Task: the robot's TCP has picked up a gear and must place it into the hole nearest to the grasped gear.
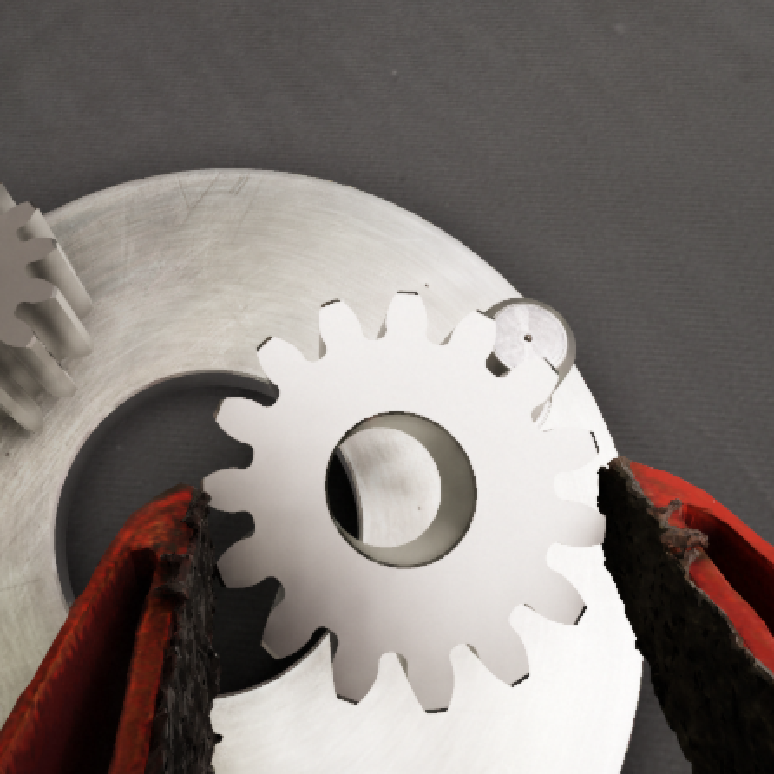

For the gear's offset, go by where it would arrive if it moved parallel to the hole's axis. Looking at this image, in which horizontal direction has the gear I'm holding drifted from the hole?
To the right.

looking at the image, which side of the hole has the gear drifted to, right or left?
right

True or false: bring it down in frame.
False

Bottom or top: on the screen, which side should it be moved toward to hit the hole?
top

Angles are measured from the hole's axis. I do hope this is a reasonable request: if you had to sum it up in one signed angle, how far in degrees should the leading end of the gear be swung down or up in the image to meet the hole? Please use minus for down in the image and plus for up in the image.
-12°
